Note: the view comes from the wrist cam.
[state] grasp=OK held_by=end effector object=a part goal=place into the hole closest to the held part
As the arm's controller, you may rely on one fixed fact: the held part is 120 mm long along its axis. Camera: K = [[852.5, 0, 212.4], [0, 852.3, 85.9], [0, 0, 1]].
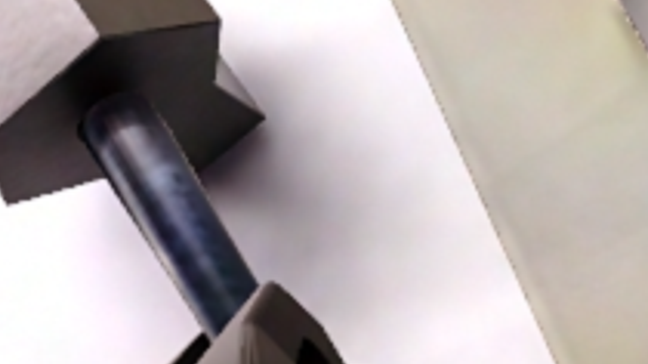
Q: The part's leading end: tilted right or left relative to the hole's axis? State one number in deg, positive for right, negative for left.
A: 1
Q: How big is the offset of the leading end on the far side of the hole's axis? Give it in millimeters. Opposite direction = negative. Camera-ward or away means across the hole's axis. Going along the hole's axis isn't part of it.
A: -5.8
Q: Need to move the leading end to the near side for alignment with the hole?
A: No
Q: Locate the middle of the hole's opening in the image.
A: (111, 117)
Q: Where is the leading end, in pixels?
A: (110, 110)
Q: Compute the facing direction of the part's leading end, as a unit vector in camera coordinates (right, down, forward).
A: [-0.52, -0.76, 0.38]
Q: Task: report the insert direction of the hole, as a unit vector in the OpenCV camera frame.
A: [-0.54, -0.75, 0.39]
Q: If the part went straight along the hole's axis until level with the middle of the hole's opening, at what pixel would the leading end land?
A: (107, 105)
